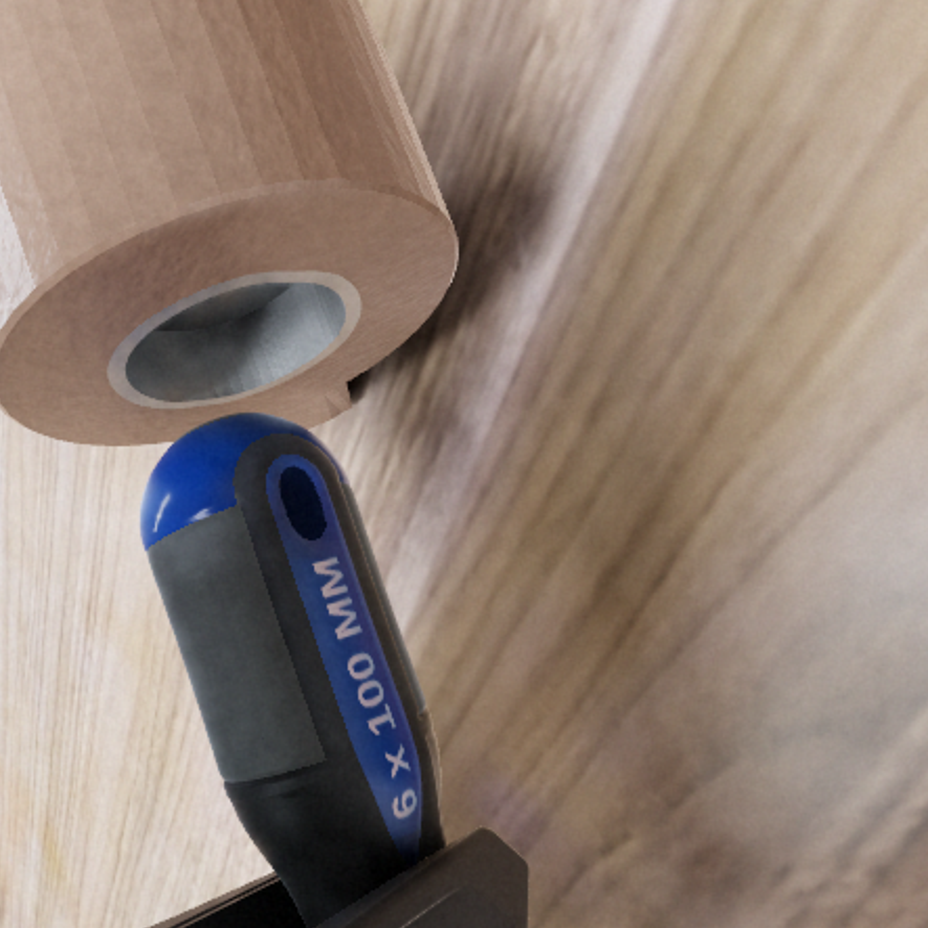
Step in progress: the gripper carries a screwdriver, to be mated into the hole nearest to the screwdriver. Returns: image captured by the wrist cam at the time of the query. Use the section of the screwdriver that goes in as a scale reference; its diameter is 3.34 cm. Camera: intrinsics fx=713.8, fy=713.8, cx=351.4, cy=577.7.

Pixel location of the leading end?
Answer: (219, 427)
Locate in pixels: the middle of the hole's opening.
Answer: (239, 348)
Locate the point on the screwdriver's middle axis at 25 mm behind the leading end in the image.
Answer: (269, 575)
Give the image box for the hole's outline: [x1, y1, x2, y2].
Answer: [125, 282, 345, 401]
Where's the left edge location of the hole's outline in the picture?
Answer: (129, 385)
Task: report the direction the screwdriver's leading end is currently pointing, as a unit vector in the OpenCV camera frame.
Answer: [-0.33, -0.94, 0.05]
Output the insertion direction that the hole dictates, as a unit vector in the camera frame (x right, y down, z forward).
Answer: [-0.34, -0.94, 0.08]
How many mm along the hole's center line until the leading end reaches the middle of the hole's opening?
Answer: 8.5 mm
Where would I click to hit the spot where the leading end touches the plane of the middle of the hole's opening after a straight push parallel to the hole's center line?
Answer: (202, 378)
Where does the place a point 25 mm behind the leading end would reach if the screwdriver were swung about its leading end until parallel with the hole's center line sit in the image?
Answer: (271, 574)
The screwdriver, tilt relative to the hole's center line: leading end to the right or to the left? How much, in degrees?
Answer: 1° right
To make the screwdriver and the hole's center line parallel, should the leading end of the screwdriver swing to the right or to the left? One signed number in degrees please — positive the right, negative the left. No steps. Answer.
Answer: -1
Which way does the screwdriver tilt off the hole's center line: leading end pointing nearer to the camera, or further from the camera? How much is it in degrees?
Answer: 2° nearer
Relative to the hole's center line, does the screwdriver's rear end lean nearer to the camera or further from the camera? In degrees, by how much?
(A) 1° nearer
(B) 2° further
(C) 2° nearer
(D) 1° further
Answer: B
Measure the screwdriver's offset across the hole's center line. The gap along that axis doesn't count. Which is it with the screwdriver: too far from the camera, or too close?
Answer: Too far from the camera, 6.3 mm.
